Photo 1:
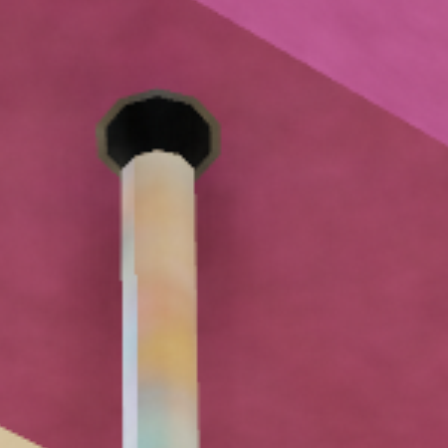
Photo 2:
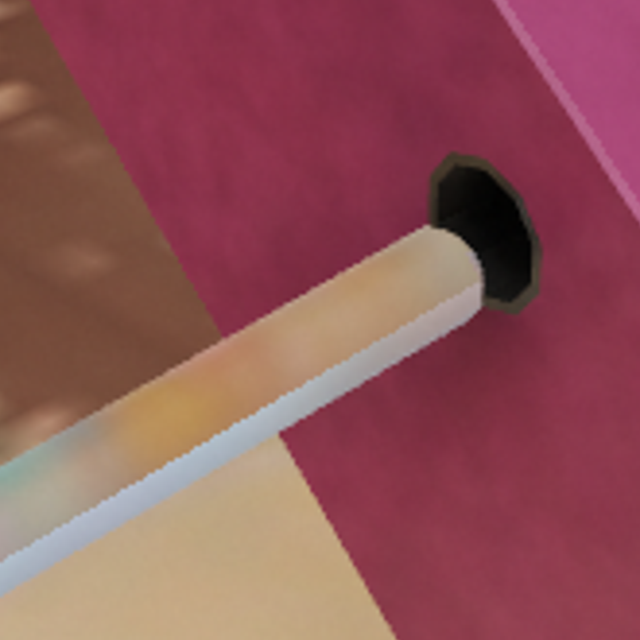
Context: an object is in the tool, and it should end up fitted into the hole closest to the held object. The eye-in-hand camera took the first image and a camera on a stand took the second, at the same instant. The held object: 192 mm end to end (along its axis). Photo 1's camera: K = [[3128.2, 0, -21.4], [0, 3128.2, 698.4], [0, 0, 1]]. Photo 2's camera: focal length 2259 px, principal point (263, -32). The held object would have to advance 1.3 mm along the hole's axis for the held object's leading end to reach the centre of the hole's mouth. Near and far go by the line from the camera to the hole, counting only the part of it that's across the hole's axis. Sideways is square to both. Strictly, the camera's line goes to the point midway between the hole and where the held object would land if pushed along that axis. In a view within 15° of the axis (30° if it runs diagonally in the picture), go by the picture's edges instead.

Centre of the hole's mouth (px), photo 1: (158, 140)
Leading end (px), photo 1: (157, 164)
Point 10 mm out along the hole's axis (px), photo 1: (158, 214)
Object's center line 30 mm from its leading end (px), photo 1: (160, 427)
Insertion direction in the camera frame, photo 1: [0.04, -0.75, 0.66]
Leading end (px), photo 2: (466, 261)
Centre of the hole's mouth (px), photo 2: (483, 233)
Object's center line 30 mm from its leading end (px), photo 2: (81, 484)
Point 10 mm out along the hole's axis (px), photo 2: (363, 287)
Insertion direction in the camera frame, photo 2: [0.79, -0.27, 0.54]
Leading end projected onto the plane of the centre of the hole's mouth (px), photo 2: (481, 254)
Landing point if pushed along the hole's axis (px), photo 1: (157, 154)
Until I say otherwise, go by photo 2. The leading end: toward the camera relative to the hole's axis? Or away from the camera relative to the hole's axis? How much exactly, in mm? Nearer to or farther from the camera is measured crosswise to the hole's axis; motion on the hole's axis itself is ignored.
Away, 1.1 mm
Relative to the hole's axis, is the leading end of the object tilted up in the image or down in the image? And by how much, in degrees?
Up, 5°
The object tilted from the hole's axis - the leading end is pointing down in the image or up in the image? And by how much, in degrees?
Up, 5°
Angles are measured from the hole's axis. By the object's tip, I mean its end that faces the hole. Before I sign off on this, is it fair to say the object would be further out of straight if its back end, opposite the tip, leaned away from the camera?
Yes
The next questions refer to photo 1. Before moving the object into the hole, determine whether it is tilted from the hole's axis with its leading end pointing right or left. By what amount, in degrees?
0°
